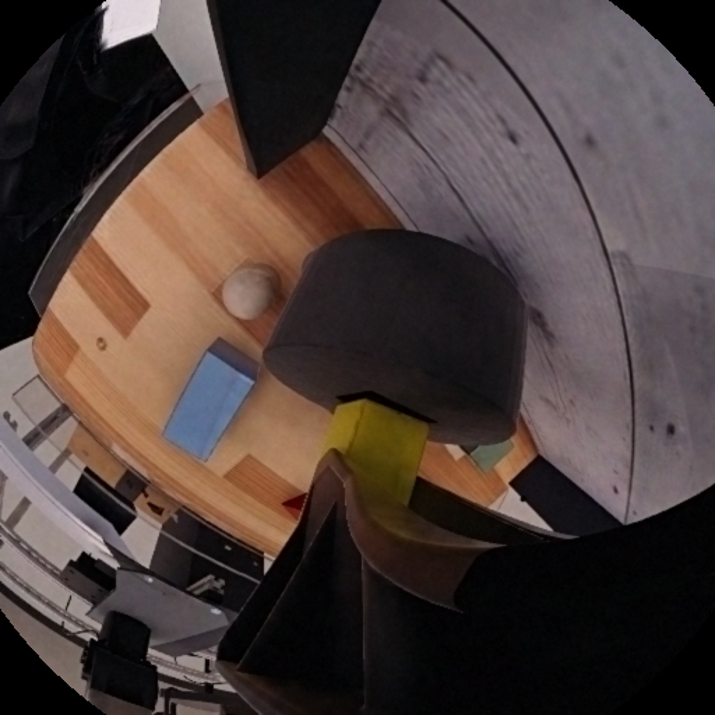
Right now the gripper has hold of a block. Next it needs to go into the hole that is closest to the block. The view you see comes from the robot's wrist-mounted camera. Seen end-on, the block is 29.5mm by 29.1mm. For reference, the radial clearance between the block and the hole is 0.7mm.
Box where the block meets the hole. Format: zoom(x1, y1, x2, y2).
zoom(280, 330, 490, 540)
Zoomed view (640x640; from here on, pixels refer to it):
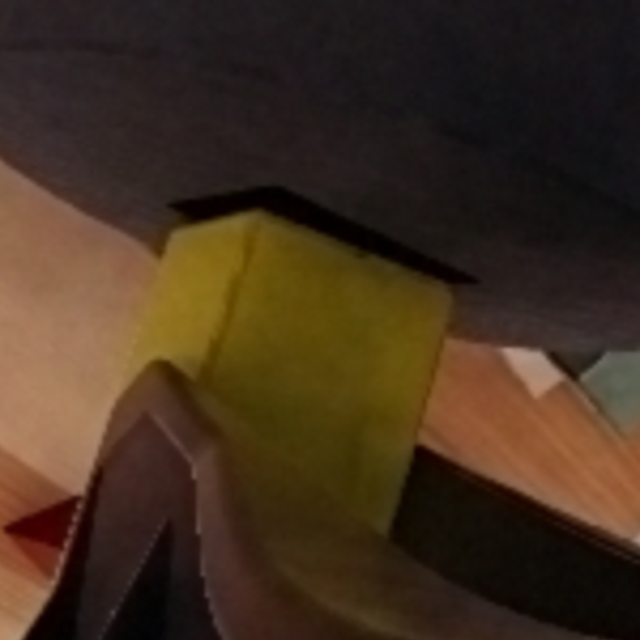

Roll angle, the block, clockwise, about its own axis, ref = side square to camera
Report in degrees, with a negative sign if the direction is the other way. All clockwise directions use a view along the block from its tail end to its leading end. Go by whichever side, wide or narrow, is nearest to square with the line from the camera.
24.8

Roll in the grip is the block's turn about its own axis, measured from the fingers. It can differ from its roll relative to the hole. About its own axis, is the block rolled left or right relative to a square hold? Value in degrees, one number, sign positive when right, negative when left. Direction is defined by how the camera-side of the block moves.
-0.5

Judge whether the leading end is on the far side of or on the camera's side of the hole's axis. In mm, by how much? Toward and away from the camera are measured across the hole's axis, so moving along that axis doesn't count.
Can't tell exactly from this view: somewhere between 2.0 mm to the far side and 13.0 mm to the far side. A closer look or another angle would help.

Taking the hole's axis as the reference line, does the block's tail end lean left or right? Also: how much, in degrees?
right, 1.2°
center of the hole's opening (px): (315, 243)
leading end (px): (308, 255)
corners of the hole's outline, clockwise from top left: (162, 204), (276, 184), (485, 282), (342, 284)
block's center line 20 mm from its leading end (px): (263, 402)
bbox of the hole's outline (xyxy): [162, 184, 485, 284]
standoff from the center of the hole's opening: 0.7 mm
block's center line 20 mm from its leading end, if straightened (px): (260, 401)
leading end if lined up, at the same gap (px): (313, 248)
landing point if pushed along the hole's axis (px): (310, 250)
